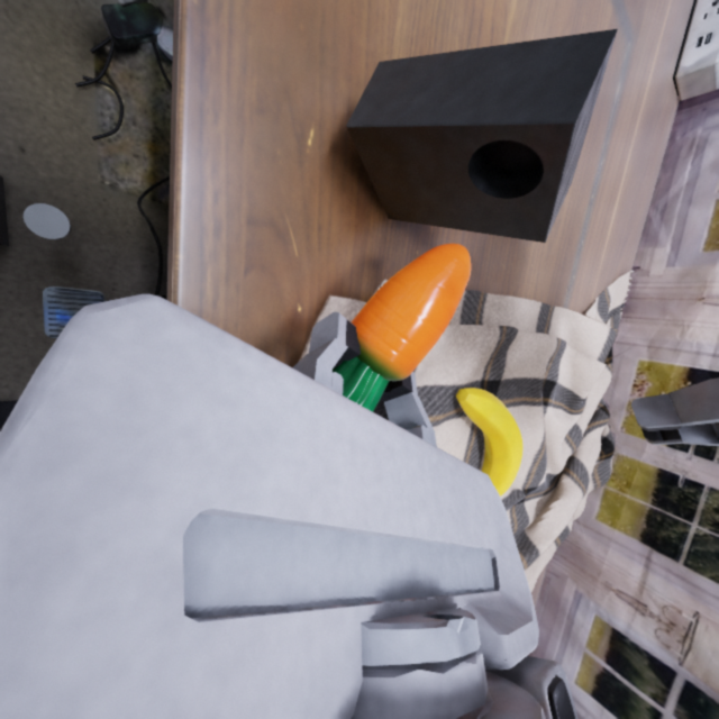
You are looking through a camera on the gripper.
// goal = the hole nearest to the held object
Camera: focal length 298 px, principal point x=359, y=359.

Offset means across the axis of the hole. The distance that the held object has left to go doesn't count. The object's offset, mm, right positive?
-2.0 mm

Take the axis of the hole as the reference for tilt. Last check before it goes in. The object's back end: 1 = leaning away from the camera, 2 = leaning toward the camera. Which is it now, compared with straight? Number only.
1

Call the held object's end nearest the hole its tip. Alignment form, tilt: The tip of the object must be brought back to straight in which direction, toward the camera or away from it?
The tip must be brought back 9° away from the camera.

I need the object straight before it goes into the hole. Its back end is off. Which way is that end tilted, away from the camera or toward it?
Away from the camera.

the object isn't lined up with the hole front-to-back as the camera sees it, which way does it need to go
forward, toward the camera

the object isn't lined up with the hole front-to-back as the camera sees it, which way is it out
back, away from the camera

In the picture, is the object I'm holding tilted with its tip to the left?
No
